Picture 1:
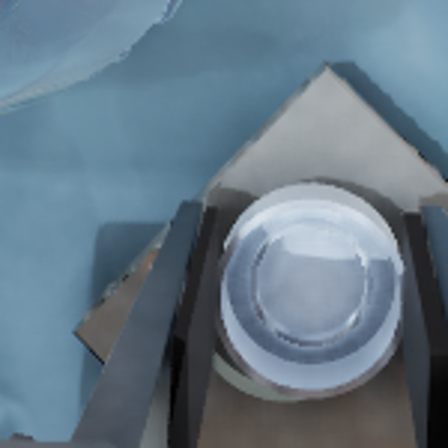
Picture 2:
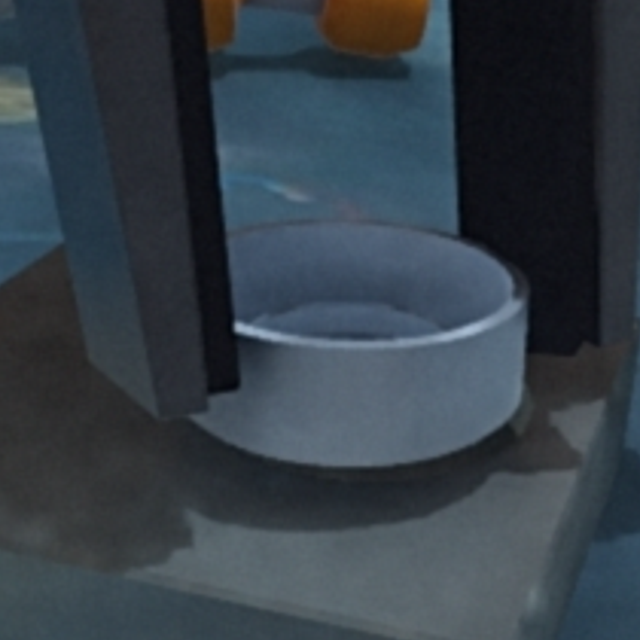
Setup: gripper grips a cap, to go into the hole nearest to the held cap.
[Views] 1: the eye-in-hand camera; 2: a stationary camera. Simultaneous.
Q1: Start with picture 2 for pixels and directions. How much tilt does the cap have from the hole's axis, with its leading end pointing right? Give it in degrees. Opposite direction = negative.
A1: +1
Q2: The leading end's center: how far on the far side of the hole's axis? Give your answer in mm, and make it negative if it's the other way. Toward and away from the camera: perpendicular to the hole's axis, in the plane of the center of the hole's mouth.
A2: -8.0
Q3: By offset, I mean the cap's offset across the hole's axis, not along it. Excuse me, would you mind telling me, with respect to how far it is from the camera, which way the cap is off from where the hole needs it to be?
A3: Too near the camera
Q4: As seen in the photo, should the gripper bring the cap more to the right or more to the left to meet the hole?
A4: It should bring it more to the right.
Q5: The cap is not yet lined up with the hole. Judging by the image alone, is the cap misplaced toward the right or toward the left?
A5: Toward the left
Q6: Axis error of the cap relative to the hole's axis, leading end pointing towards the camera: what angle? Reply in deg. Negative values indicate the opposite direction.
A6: +3
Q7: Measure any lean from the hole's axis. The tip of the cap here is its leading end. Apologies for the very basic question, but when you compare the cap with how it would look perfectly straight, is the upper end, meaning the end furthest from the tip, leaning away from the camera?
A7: Yes
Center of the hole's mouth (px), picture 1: (285, 303)
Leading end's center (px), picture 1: (311, 274)
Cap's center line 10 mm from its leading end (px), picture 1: (310, 294)
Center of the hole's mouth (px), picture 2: (366, 391)
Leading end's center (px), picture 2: (350, 389)
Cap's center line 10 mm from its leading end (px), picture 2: (351, 296)
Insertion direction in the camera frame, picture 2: [-0.12, 0.84, 0.52]
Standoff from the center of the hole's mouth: 4.6 mm
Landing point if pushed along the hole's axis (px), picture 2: (349, 428)
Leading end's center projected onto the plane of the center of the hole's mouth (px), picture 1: (310, 268)
